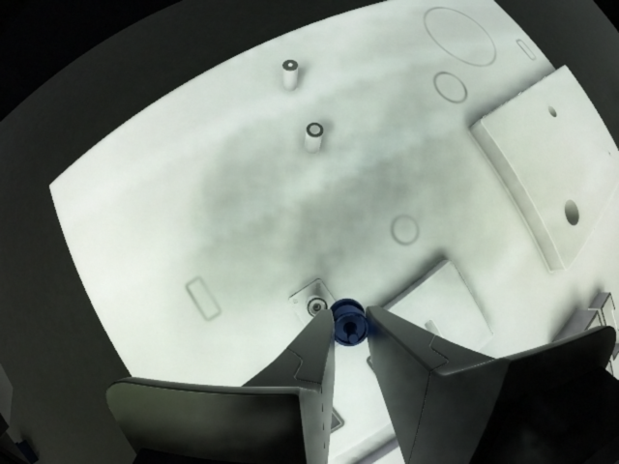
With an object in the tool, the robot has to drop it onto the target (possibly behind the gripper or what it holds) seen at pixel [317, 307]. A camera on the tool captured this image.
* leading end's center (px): (346, 315)
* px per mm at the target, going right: 2.5

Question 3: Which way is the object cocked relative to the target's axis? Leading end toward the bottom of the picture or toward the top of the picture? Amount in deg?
up, 13 degrees

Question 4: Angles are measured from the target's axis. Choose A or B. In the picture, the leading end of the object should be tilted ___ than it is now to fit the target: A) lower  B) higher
A
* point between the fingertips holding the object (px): (345, 321)
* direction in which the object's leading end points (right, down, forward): [0.01, -0.08, 1.00]

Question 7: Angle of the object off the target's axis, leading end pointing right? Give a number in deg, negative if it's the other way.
+4
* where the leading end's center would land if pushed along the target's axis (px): (343, 313)

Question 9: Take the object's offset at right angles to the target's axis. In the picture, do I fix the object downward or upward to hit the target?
Fix it upward in the picture.

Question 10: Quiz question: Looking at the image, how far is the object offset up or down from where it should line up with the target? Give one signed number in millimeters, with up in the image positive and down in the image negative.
-3 mm
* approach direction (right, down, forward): [-0.07, 0.15, 0.99]
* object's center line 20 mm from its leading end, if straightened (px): (357, 322)

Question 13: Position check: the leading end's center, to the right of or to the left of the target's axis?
right
